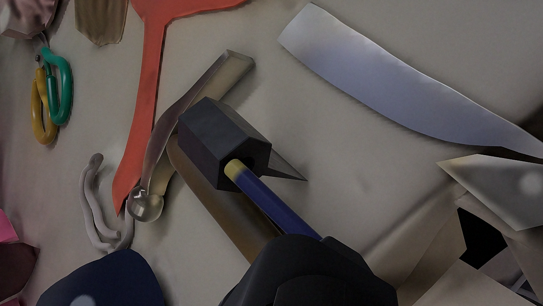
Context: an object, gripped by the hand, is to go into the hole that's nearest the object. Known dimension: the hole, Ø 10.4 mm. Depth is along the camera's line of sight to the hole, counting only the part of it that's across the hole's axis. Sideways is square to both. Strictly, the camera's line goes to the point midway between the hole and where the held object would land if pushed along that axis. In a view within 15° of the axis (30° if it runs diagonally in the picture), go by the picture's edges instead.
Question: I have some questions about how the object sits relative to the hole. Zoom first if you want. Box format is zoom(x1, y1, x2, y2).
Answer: zoom(160, 120, 290, 250)
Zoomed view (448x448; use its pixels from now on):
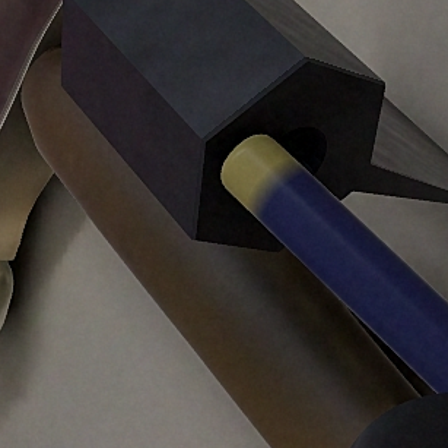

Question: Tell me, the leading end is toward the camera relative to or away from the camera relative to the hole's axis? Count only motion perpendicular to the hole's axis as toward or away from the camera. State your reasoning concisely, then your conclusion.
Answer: Leading end at [242, 156], hole at [292, 162]
Gap along the axis ≈ 1.7 mm
Pushed straight in, it lands at [234, 148]
Its miss has a component of 49.8 px toward the camera
Scale that way ≈ 5.14 px/mm
Offset = 49.8 / 5.14 = 9.7 mm
Answer: toward

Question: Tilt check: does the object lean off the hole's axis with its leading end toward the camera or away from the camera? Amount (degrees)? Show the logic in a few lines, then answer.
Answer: Leading end at [242, 156]
30 mm back along its center line: [424, 329]
If it were straight, that would be at [396, 320]
The difference has a component of 33.6 px away from the camera
At about 4.58 px/mm, that's 33.6 / 4.58 = 7.3 mm
Its back end leans asin(7.3 / 30) = 14° that way, so its leading end points toward the camera
Answer: toward, 14 degrees

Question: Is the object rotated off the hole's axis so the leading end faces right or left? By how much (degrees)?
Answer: left, 3 degrees

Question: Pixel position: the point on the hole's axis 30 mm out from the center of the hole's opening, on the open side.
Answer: [443, 317]

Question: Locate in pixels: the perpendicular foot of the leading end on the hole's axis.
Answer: [299, 169]
